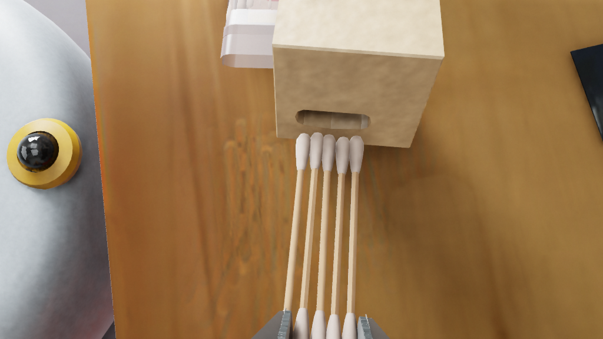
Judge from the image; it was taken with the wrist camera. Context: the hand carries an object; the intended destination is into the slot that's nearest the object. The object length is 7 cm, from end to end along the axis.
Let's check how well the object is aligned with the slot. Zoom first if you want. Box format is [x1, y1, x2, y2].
[190, 9, 520, 339]
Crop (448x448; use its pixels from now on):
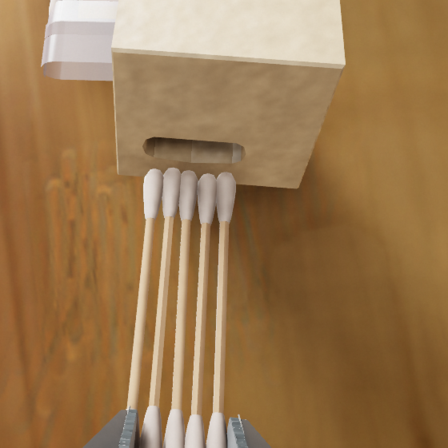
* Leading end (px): (191, 170)
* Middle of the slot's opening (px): (193, 151)
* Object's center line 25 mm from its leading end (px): (185, 266)
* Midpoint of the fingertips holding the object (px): (179, 424)
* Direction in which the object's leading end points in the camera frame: [0.08, -0.86, 0.50]
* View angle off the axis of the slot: 53°
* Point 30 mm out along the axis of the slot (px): (186, 261)
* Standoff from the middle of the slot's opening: 7 mm
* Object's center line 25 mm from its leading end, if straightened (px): (185, 266)
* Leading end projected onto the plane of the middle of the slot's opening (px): (193, 146)
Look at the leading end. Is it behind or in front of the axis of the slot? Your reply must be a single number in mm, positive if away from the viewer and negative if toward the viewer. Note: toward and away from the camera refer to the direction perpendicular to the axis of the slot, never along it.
-2
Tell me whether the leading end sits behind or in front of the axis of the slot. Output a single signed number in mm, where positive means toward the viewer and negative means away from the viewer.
+2
